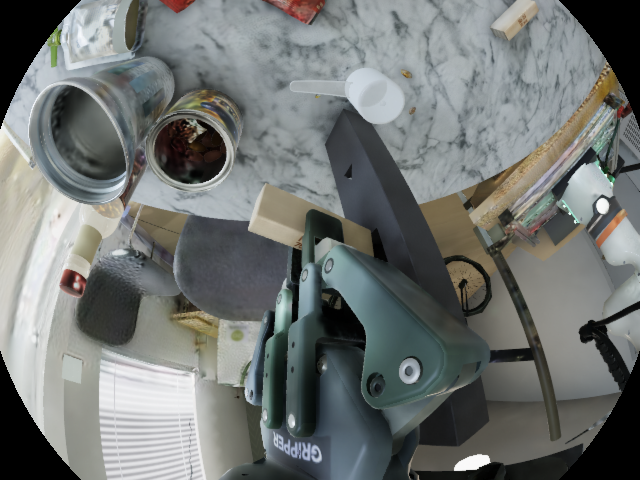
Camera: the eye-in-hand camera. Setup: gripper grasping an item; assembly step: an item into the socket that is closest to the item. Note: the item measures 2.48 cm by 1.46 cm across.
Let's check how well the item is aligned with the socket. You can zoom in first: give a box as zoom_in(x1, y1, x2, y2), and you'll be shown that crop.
zoom_in(200, 160, 430, 390)
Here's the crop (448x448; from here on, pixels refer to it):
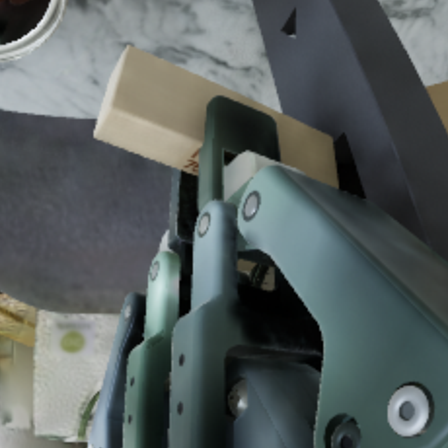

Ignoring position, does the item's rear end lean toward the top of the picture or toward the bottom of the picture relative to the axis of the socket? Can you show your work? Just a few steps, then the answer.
Leading end at [323, 176]
50 mm back along its center line: [189, 121]
If it were straight, that would be at [179, 160]
The difference has a component of 39.4 px toward the top of the picture
At about 3.47 px/mm, that's 39.4 / 3.47 = 11.4 mm
Its rear end leans asin(11.4 / 50) = 13° that way, so its leading end points toward the bottom of the picture
Answer: Up

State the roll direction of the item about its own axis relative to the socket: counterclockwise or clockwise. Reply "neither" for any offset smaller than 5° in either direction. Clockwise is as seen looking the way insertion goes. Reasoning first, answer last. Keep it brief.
Across its leading end, its midline runs from [319, 147] to [326, 208]
Matched to the socket, that would run from [319, 147] to [326, 207]
So it's rolled about 1° clockwise
Answer: neither

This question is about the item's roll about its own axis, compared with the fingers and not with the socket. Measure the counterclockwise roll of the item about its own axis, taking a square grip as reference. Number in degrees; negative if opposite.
-4

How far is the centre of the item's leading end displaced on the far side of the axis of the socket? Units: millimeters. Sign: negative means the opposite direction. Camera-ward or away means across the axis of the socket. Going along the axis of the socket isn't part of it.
4.3
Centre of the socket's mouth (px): [340, 181]
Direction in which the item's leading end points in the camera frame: [0.85, 0.34, 0.40]
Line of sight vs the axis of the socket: 53°
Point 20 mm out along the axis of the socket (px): [289, 175]
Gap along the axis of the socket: 4.4 mm
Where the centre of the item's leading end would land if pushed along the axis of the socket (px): [333, 177]
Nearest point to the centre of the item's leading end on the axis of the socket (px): [330, 180]
